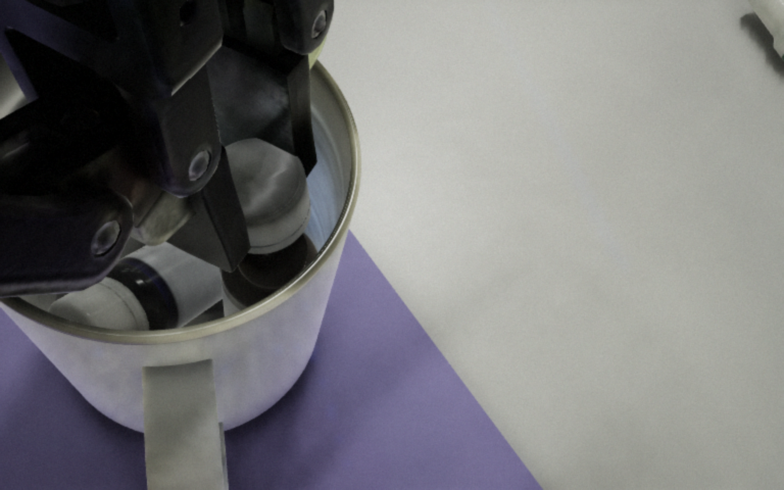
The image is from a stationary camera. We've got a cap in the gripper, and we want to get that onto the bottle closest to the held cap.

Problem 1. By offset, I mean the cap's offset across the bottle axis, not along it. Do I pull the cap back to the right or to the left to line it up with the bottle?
right
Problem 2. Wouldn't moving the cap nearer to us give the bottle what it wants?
Yes
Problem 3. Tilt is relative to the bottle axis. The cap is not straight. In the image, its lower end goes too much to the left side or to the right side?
right
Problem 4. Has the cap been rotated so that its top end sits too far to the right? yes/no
no
